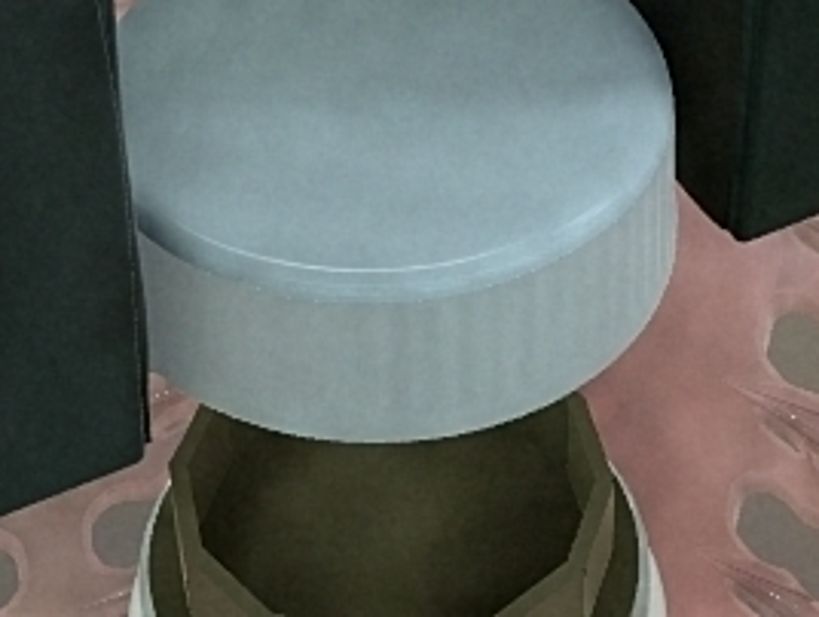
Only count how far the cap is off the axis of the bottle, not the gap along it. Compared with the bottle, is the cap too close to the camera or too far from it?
Too close
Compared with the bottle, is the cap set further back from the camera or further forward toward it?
Further forward
